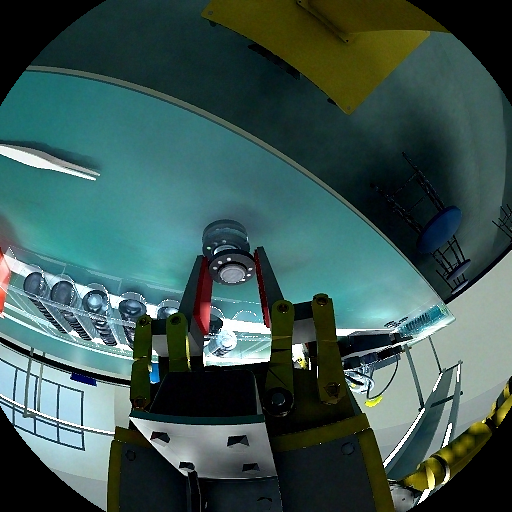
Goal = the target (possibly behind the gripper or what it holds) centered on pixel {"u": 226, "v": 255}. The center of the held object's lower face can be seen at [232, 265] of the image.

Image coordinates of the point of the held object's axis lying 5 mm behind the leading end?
[232, 270]
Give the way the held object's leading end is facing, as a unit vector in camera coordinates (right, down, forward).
[-0.13, -0.70, 0.70]
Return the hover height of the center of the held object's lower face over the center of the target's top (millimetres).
4 mm
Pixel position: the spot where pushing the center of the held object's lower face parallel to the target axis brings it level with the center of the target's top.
[231, 261]
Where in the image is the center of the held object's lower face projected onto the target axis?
[226, 259]
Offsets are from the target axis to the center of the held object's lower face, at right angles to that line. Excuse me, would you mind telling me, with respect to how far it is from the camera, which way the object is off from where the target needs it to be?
Too far from the camera
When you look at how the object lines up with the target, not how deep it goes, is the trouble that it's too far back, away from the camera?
Yes
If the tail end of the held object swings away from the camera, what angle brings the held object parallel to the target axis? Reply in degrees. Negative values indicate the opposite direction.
+5
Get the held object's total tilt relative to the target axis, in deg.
5°
